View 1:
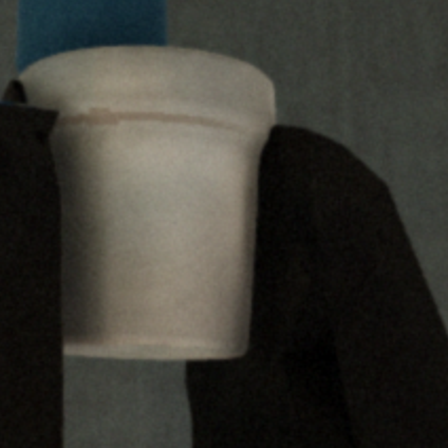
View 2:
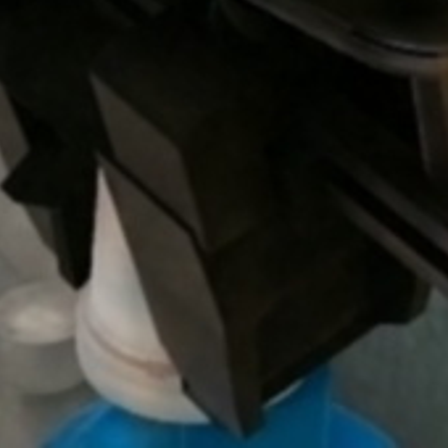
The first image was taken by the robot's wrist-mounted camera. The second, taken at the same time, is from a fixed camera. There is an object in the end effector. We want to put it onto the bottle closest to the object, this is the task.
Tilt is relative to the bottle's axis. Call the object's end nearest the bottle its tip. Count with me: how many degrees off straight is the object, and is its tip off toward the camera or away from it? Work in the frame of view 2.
3 degrees, away from the camera.
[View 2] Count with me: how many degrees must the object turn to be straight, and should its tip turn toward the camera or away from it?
3 degrees, toward the camera.
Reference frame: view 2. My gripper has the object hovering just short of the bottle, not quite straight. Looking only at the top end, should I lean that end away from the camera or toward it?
Away from the camera.
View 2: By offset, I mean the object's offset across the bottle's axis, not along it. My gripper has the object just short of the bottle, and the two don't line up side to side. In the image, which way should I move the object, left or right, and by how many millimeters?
Right, 5.9 mm
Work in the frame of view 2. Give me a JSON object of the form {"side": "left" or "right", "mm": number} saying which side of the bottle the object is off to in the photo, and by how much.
{"side": "left", "mm": 5.9}
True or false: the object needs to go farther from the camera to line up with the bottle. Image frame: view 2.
False
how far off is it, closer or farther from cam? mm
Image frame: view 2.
farther, 1.0 mm
